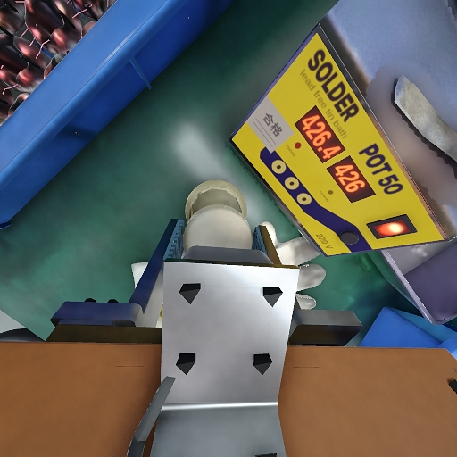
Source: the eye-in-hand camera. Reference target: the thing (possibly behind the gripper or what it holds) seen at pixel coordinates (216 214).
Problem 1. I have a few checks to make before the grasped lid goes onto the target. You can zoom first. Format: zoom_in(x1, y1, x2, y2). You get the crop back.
zoom_in(140, 150, 300, 310)
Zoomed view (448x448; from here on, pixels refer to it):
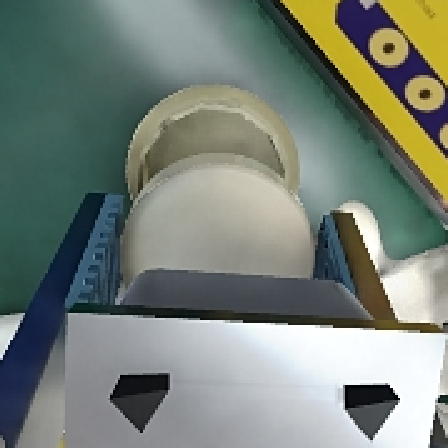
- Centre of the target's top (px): [213, 181]
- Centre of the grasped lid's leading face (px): [217, 240]
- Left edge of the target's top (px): [136, 182]
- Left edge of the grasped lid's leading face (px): [126, 242]
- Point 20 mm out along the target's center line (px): [213, 193]
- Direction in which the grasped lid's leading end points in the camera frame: [-0.07, -0.31, 0.95]
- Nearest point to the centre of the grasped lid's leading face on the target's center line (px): [213, 186]
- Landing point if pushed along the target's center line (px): [218, 233]
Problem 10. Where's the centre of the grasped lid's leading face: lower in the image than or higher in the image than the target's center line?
Lower
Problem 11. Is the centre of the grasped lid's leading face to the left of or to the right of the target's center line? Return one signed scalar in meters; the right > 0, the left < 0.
0.001
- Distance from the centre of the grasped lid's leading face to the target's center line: 0.016 m
